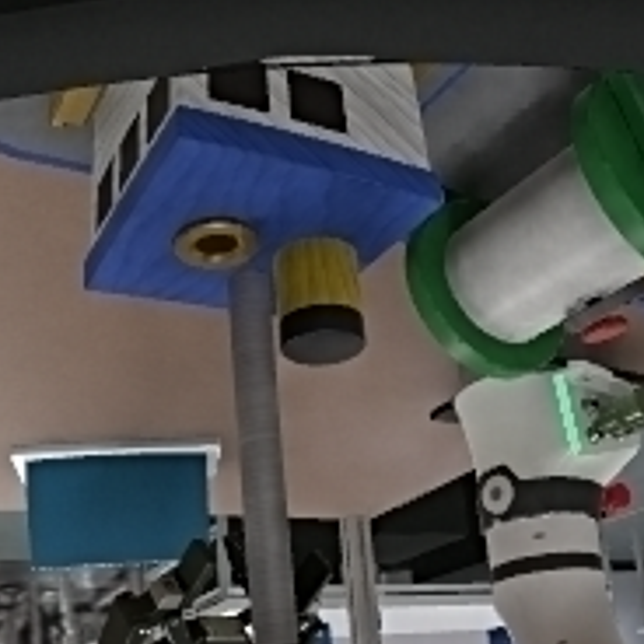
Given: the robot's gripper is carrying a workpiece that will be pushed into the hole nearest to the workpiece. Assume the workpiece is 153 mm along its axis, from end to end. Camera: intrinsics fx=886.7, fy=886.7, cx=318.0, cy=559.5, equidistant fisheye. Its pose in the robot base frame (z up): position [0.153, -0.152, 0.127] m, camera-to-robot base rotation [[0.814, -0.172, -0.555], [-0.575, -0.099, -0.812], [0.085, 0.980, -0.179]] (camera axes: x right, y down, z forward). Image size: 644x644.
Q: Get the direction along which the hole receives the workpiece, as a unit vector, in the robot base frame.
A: [0.00, 0.00, -1.00]
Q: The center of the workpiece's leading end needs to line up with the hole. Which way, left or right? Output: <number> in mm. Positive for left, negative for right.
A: 5.7
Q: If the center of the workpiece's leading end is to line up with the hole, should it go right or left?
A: Left
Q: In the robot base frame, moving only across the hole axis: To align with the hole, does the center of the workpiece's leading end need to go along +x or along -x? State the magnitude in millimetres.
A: 4.3 mm -x
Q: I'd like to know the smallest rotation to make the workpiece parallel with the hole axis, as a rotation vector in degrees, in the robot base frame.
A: [-5, 3, 0]
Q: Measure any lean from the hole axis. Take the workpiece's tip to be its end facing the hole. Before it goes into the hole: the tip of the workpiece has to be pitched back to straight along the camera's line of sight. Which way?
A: Away from the lens
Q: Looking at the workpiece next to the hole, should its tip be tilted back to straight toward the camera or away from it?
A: Its tip should be tilted back away from the camera.
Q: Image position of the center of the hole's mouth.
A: (216, 248)
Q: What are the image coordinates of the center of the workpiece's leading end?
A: (247, 270)
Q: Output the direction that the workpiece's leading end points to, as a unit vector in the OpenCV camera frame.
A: [-0.09, -0.99, 0.08]
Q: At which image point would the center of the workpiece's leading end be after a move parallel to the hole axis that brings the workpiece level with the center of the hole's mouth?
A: (245, 246)
